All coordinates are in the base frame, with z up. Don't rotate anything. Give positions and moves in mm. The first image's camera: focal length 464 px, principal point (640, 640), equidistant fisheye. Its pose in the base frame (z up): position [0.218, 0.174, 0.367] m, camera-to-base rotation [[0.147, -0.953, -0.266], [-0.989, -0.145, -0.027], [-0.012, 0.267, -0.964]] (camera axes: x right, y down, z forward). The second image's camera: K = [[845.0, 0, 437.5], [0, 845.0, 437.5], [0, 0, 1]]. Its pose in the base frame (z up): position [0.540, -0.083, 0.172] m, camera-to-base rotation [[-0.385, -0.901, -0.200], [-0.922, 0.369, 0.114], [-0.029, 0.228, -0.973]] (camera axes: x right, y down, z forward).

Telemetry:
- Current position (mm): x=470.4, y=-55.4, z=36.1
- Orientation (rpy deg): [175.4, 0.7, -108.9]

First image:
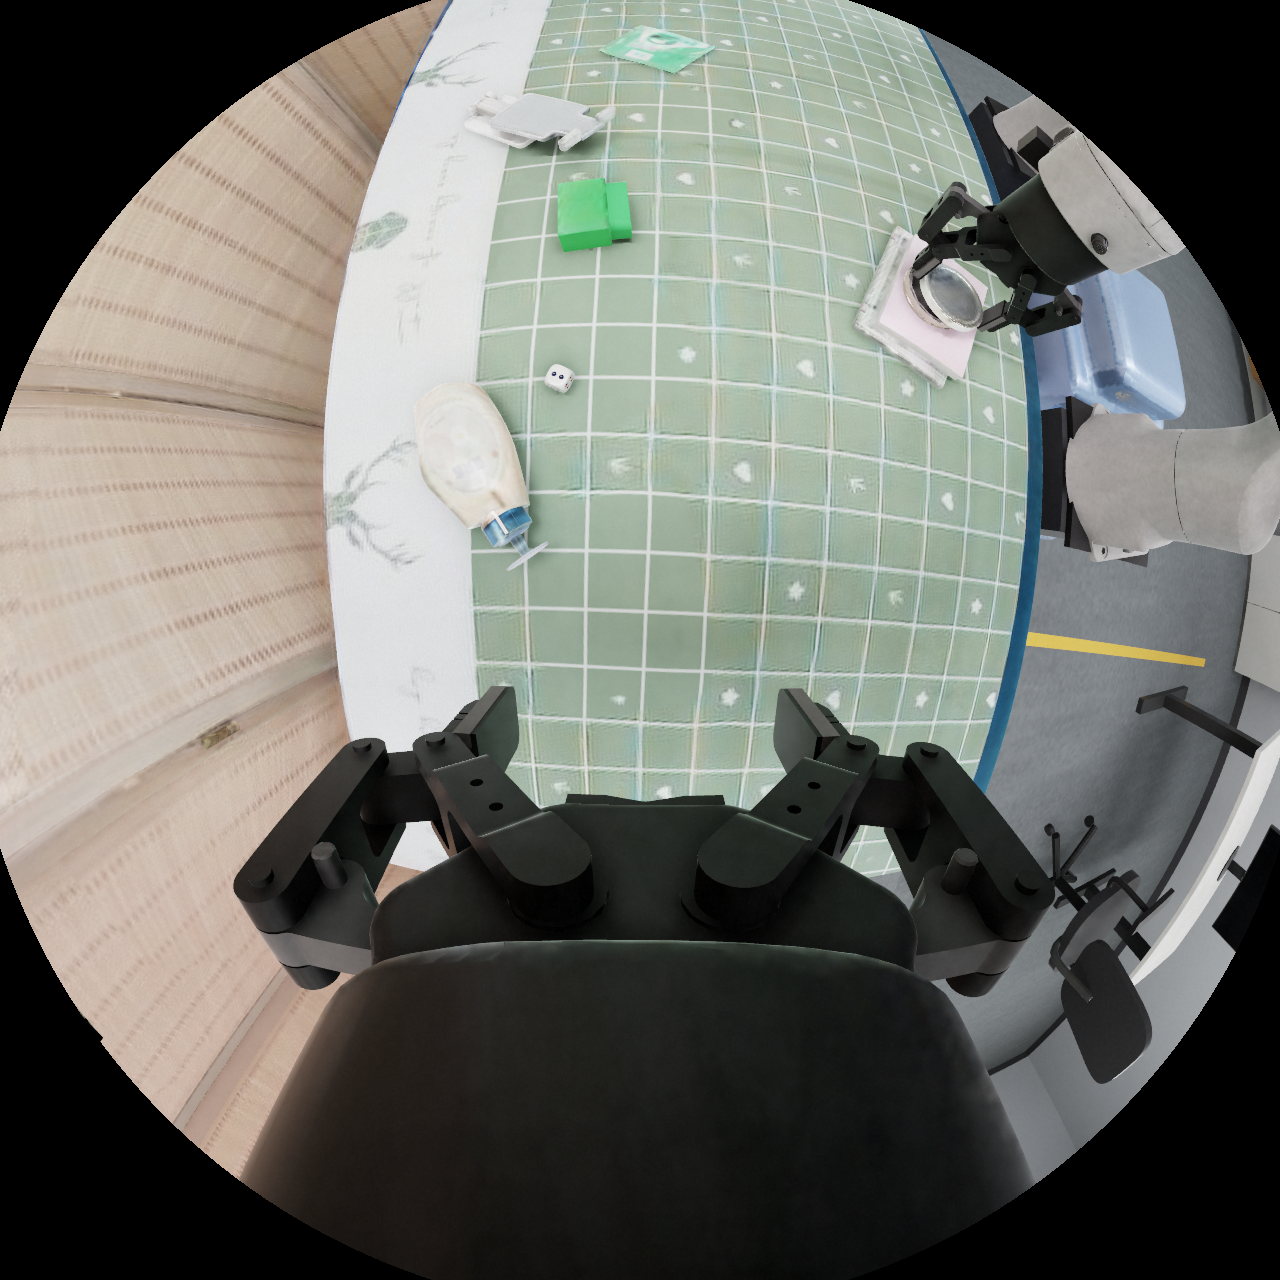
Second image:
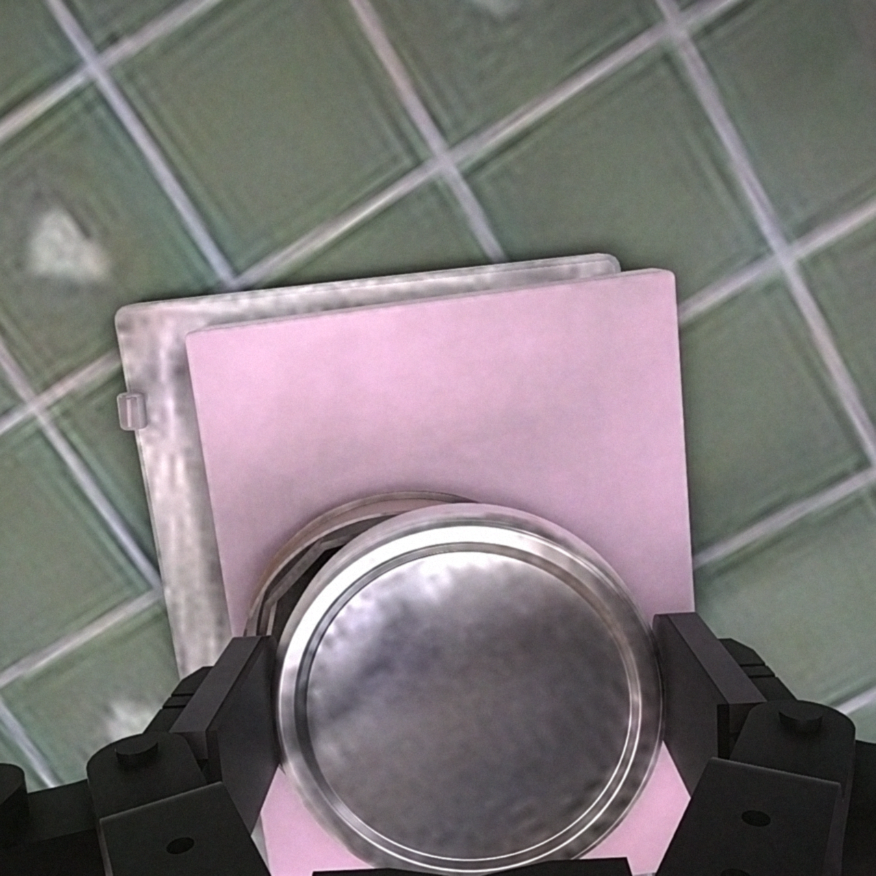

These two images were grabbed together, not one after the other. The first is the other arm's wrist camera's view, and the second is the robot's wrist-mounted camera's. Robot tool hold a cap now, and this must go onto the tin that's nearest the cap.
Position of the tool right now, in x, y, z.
x=470.4, y=-55.4, z=36.1
